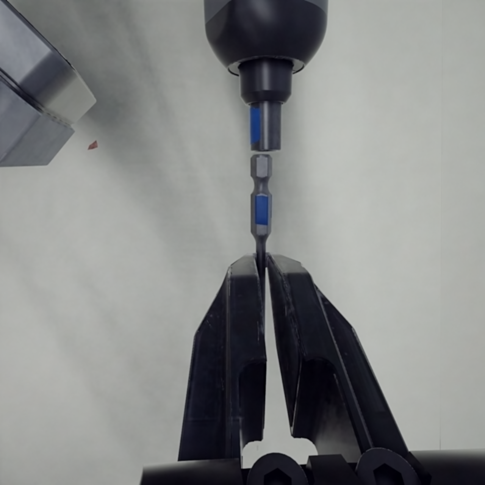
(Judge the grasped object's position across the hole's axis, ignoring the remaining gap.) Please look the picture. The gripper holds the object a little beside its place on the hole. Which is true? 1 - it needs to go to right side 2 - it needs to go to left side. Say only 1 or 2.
1
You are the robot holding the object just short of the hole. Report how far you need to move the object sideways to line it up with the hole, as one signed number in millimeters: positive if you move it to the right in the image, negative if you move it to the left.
+1.4 mm
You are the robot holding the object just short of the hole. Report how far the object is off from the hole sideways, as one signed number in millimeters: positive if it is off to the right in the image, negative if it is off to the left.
-1.4 mm
